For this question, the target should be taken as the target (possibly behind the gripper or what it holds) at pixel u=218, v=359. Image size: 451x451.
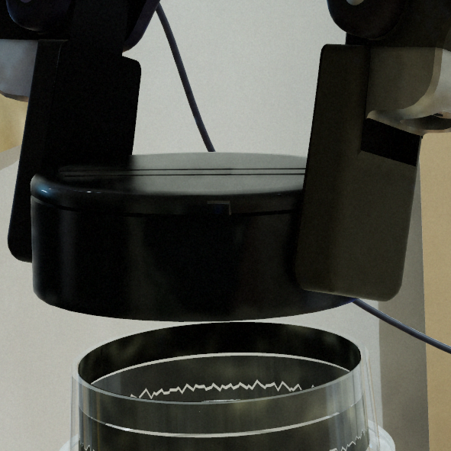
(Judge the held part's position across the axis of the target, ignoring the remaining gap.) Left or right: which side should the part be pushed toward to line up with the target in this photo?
right

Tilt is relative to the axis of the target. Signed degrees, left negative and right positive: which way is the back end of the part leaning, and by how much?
+3°

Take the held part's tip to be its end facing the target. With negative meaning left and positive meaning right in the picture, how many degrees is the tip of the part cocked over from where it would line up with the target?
-3°

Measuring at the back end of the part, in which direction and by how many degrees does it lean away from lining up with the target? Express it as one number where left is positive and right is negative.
-3°

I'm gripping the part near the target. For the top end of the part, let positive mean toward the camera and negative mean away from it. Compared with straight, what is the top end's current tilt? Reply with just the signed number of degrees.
-3

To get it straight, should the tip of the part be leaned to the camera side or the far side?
Lean it 3° to the far side.

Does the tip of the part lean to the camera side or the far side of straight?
It leans to the camera side, by 3°.

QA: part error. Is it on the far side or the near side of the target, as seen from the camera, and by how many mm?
Far side, 4.9 mm

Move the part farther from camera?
No
